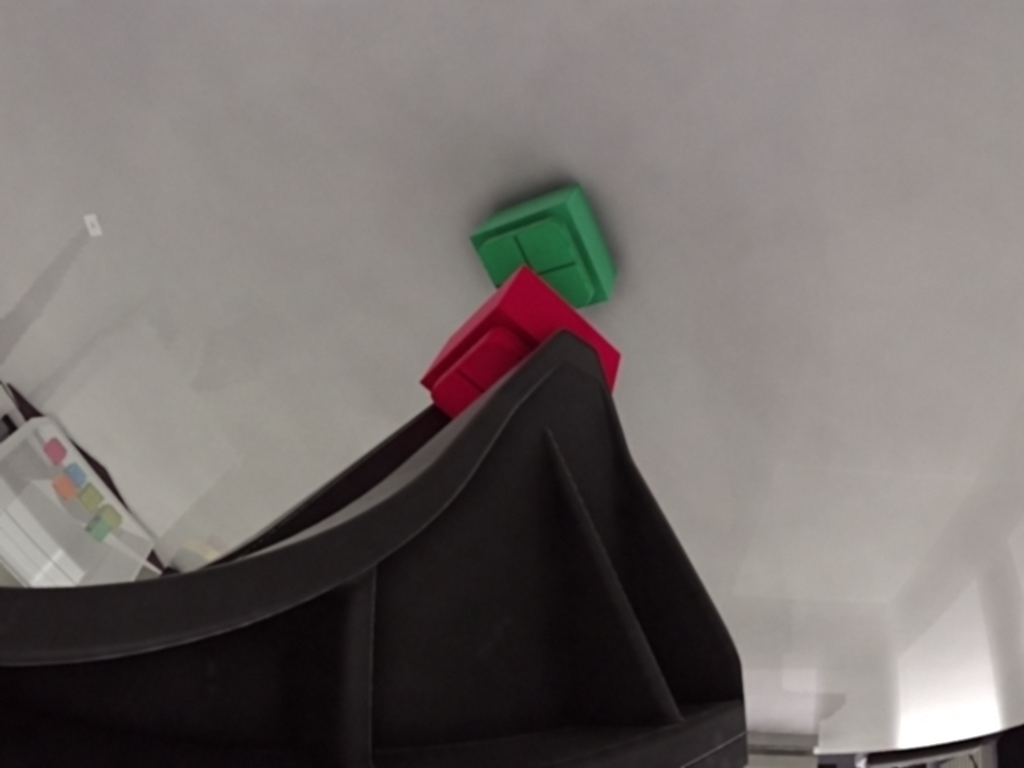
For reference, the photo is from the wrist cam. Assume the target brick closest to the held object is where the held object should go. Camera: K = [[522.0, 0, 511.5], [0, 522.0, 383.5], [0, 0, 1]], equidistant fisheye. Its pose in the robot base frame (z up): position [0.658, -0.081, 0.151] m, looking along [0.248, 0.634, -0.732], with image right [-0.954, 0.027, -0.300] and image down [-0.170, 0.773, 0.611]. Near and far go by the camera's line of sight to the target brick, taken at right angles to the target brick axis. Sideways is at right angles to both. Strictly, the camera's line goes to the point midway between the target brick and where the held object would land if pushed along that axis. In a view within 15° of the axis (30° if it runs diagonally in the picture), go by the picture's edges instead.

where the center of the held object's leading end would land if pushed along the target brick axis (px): [554, 298]
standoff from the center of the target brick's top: 24.3 mm
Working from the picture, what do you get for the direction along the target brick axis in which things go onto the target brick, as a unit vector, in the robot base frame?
[0.00, 0.00, -1.00]
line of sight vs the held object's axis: 38 deg
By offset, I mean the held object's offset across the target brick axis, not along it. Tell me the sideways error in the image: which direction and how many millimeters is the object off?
Right, 8.3 mm
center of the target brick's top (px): [533, 275]
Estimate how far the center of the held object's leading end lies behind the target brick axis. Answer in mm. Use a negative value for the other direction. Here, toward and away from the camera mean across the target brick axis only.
3.4
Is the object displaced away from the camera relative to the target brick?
Yes
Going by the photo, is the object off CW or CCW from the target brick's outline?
It's off 24° CCW.
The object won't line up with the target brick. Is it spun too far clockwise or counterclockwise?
It's spun 24° too far counterclockwise.
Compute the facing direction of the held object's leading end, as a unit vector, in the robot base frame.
[0.01, 0.00, -1.00]
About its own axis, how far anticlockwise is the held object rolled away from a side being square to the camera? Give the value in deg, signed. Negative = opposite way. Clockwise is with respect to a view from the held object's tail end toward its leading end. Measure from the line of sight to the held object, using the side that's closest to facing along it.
-20
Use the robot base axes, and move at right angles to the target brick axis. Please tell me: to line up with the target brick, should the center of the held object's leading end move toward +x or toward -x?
+x
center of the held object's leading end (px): [531, 345]
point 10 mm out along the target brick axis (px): [523, 292]
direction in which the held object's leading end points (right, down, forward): [0.29, -0.61, 0.74]
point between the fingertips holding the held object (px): [517, 370]
